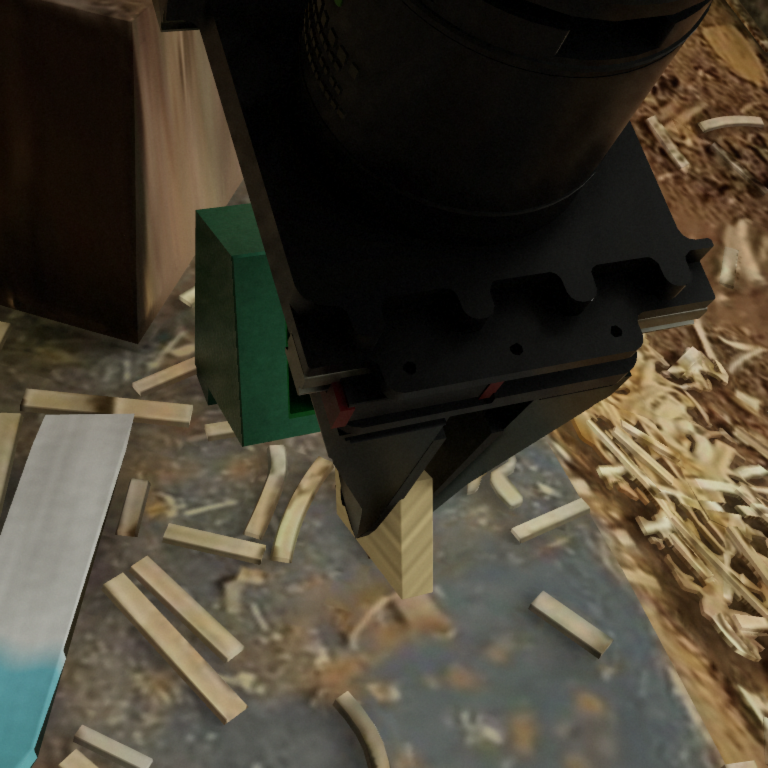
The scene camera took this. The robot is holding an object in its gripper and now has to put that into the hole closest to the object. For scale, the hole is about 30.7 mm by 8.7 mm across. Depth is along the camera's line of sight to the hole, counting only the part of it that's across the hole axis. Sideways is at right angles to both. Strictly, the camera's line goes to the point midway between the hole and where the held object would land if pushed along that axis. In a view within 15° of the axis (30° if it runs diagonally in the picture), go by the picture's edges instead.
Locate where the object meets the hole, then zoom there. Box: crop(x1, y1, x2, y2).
crop(160, 230, 580, 650)
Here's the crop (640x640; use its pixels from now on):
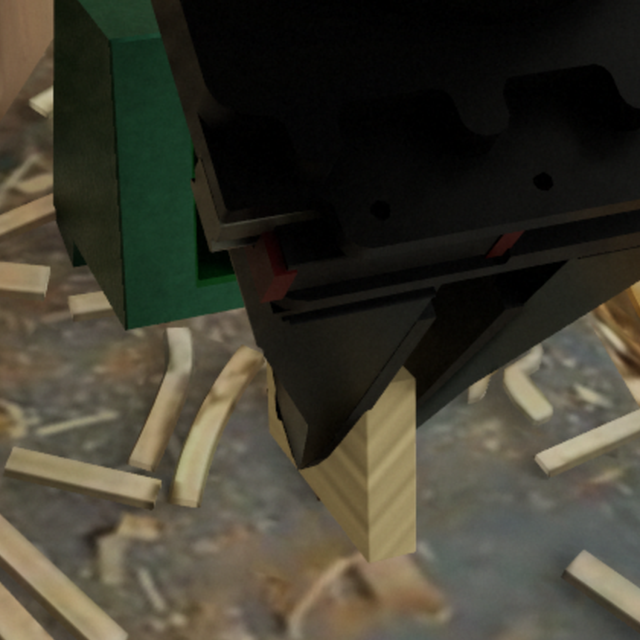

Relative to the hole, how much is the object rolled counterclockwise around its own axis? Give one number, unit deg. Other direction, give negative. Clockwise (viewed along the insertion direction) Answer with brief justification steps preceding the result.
Across its leading end, its midline runs from (265, 355) to (309, 346)
Matched to the hole, that would run from (265, 355) to (309, 346)
So it's rolled about 0°
Answer: 0

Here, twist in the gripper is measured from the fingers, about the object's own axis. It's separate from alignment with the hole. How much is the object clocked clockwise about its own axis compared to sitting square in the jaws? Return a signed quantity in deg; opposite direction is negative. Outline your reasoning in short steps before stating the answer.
Across its leading end, its midline runs from (265, 355) to (309, 346)
Square in the fingers, that would run from (265, 355) to (309, 346)
So it's rolled about 0°
Answer: 0

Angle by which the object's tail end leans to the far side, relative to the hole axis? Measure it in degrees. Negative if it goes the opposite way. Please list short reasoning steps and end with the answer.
If it were straight, the object would be seen about 37° from end-on
It's seen about 33° from end-on
Its tail end leans 37 - 33 = 4° to the near side, so its leading end points to the far side
Answer: -4

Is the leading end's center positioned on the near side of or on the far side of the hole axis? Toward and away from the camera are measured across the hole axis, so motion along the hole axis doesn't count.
Far side

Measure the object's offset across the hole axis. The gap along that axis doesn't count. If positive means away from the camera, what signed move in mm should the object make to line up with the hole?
-18.2 mm
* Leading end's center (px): (287, 350)
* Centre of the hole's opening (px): (219, 199)
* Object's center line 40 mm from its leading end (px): (381, 460)
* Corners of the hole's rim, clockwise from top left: (192, 122), (241, 115), (244, 272), (198, 280)
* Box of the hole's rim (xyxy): [192, 115, 244, 280]
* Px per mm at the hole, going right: 5.7
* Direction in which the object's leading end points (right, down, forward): [-0.38, -0.36, 0.86]
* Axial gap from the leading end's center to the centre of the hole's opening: 22.9 mm
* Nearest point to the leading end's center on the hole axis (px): (263, 258)
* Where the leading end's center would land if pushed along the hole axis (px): (243, 288)
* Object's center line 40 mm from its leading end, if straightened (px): (380, 480)
